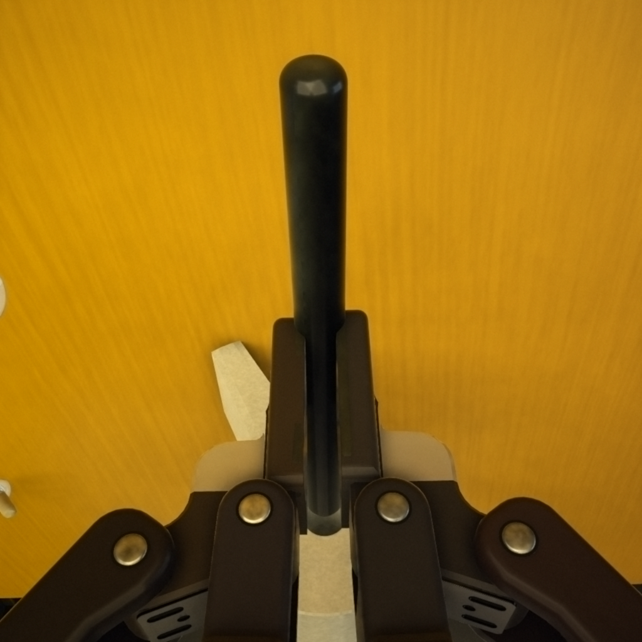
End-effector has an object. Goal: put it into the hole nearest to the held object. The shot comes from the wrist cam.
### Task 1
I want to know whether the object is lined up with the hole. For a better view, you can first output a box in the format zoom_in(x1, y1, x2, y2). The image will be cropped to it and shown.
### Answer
zoom_in(220, 432, 430, 642)
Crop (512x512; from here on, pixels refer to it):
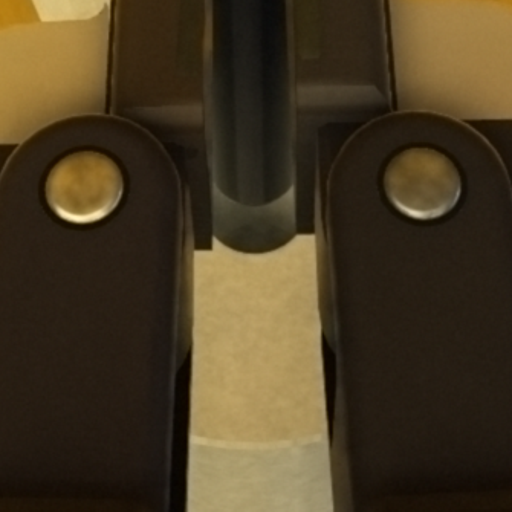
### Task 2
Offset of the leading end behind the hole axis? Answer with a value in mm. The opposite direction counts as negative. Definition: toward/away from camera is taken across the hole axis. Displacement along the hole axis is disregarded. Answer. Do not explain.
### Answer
-8.6
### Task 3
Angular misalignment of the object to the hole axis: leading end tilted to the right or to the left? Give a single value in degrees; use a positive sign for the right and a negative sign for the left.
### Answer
-0.8
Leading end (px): (254, 175)
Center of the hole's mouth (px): (255, 204)
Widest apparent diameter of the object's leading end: 83 px
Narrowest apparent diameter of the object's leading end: 75 px
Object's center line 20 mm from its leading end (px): (251, 75)
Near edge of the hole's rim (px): (257, 254)
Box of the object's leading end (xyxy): [212, 138, 295, 213]
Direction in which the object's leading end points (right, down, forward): [0.02, 0.69, 0.72]
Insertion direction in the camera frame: [0.03, 0.69, 0.72]
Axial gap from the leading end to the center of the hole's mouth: 22.6 mm
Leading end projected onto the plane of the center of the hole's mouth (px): (259, 270)
